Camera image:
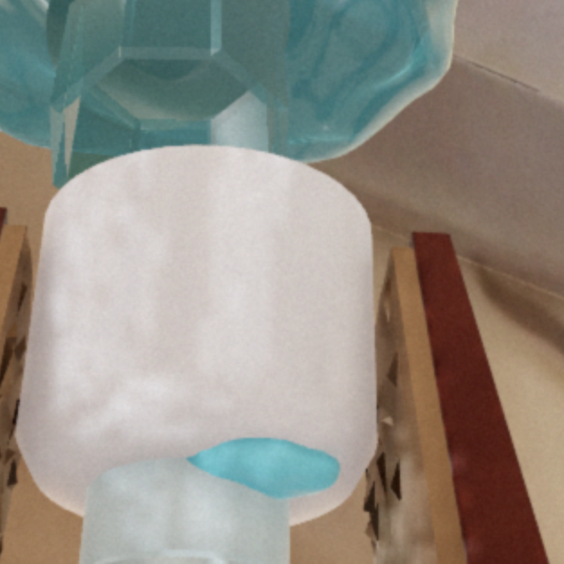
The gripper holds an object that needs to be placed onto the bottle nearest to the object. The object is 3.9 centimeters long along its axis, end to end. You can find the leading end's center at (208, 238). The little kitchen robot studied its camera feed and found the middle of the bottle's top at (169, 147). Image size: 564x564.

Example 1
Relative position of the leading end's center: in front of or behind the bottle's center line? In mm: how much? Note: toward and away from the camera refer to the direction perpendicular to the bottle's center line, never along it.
behind, 2.1 mm
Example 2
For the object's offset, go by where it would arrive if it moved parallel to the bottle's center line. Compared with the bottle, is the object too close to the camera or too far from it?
Too far
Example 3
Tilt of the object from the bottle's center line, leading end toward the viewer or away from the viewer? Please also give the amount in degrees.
toward, 20 deg
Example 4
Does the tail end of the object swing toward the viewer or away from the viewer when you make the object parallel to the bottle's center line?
toward
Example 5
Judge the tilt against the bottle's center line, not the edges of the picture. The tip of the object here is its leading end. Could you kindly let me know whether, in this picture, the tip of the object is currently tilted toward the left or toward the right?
The tip is tilted toward the right.
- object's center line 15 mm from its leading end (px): (200, 388)
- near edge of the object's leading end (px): (212, 145)
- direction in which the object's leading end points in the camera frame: [0.00, -0.75, 0.66]
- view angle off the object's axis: 59 deg
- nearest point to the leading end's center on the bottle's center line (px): (165, 220)
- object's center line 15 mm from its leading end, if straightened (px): (207, 352)
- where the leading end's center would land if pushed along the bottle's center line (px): (209, 164)
